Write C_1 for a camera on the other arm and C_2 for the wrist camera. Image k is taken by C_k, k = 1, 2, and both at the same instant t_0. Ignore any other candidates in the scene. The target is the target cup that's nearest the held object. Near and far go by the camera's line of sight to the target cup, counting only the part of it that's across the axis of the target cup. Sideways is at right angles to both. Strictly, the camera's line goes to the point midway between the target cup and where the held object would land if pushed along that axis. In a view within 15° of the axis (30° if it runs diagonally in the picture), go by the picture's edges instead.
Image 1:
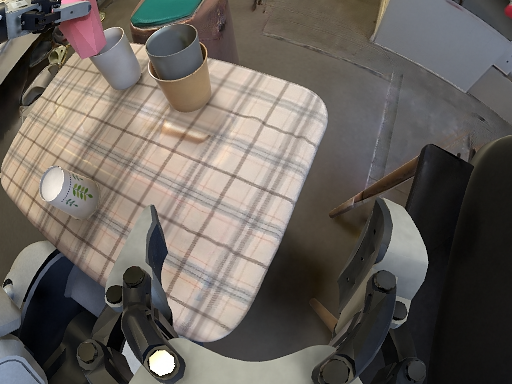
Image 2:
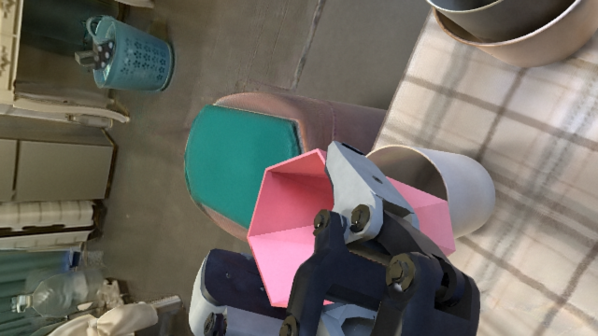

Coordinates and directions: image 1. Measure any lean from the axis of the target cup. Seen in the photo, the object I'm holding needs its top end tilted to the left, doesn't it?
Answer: Yes

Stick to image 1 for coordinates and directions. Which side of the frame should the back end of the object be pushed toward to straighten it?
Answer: Left

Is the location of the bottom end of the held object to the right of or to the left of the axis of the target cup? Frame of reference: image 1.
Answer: Left

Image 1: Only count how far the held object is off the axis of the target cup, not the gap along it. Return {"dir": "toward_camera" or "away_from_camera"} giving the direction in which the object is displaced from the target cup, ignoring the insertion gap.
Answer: {"dir": "toward_camera"}

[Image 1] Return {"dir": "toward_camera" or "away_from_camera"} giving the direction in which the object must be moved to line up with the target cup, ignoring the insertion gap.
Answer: {"dir": "away_from_camera"}
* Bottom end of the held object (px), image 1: (91, 48)
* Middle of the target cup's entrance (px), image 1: (104, 41)
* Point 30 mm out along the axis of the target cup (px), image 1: (96, 28)
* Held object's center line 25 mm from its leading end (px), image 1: (86, 36)
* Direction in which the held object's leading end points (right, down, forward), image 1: [-0.08, 0.36, 0.93]
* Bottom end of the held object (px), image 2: (413, 229)
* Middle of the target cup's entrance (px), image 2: (393, 200)
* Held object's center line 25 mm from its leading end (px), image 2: (389, 229)
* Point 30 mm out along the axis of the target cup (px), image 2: (367, 202)
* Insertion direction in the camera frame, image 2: [0.70, 0.02, 0.71]
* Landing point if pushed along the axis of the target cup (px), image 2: (417, 229)
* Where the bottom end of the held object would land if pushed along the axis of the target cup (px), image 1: (93, 50)
